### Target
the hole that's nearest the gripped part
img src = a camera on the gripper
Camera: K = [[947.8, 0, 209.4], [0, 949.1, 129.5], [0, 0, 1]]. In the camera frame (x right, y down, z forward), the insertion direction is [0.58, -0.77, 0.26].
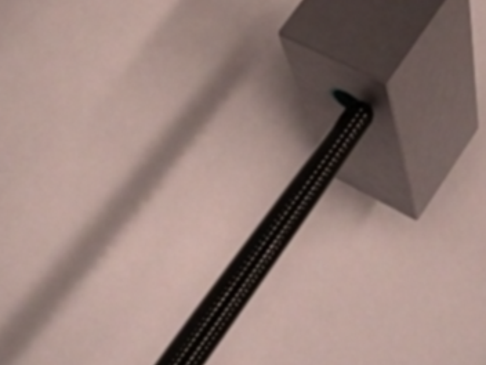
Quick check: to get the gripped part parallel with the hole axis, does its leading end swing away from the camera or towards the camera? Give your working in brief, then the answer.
If it were straight, the gripped part would be seen about 68° from end-on
It's seen about 64° from end-on
Its tail end leans 68 - 64 = 4° towards the camera, so its leading end points away from the camera
So: Towards

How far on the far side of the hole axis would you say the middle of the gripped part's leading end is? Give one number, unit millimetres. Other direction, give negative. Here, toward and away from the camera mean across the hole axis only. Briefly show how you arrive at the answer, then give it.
Leading end at [366, 104], hole at [348, 101]
Gap along the axis ≈ 0.1 mm
Pushed straight in, it lands at [366, 104]
Its miss has a component of 8.2 px towards the camera
Scale that way ≈ 1.96 px/mm
Offset = 8.2 / 1.96 = 4.2 mm
So: -4.2

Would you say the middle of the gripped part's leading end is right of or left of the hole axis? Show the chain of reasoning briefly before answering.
Leading end at [366, 104], hole at [348, 101]
Gap along the axis ≈ 0.1 mm
Pushed straight in, it lands at [366, 104]
Its miss has a component of 16.2 px right
Scale that way ≈ 5.38 px/mm
Offset = 16.2 / 5.38 = 3.0 mm
So: Right

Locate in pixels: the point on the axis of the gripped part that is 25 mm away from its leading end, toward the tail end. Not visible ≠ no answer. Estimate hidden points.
[291, 209]

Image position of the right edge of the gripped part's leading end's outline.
[377, 112]

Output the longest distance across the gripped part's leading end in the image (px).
26

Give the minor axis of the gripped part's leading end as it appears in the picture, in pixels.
11

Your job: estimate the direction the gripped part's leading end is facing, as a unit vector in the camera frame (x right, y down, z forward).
[0.58, -0.74, 0.33]

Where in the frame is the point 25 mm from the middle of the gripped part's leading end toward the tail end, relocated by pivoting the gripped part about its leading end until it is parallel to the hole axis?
[291, 212]
